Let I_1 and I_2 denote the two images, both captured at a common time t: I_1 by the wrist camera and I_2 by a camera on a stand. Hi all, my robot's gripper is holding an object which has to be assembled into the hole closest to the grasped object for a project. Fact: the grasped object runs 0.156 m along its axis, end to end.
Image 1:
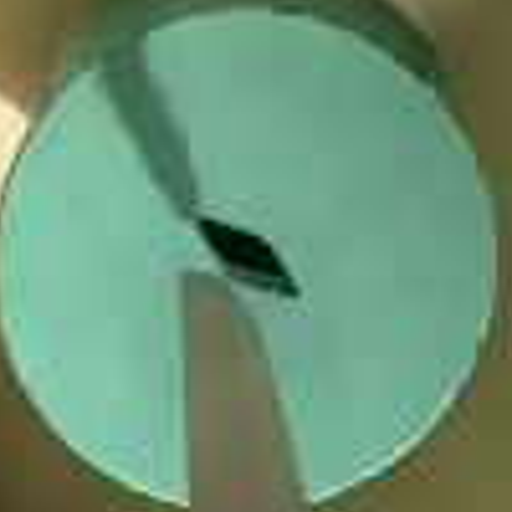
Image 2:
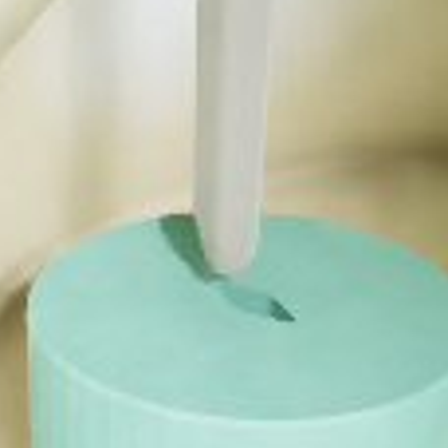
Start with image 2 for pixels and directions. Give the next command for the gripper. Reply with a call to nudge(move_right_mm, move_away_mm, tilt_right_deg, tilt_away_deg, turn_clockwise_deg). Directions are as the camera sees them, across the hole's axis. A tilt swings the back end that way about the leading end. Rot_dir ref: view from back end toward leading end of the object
nudge(3.2, 1.7, 2, 8, 0)
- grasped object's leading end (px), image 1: x=216, y=286
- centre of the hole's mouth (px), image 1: x=247, y=259
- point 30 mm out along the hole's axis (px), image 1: x=267, y=292
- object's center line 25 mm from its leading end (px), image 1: x=226, y=363
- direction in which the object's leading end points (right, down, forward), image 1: [-0.13, -0.13, 0.98]
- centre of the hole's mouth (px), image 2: x=253, y=301
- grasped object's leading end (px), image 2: x=223, y=269
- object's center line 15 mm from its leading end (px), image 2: x=226, y=135
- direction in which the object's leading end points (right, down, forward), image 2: [-0.10, 0.84, 0.53]
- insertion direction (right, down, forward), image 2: [-0.11, 0.91, 0.40]
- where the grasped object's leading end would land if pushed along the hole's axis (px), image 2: x=221, y=307
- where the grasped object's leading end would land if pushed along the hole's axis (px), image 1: x=215, y=282
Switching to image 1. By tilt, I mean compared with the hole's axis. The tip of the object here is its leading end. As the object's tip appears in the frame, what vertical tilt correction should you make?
Tip tilted down
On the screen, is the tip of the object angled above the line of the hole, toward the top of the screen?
Yes
